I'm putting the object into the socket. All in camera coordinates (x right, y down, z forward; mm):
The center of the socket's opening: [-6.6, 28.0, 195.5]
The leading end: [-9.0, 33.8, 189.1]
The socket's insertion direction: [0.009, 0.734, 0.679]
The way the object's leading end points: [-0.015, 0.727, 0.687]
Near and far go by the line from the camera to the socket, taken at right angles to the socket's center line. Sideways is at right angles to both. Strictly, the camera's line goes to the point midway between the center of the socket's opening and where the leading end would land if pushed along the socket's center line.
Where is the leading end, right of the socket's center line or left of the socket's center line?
left
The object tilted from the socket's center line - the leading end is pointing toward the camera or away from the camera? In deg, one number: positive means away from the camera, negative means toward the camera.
1
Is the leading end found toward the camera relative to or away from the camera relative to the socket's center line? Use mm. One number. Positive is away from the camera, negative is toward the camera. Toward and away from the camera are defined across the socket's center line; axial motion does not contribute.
-8.3
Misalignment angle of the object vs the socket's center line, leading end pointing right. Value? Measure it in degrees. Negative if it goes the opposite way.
-1
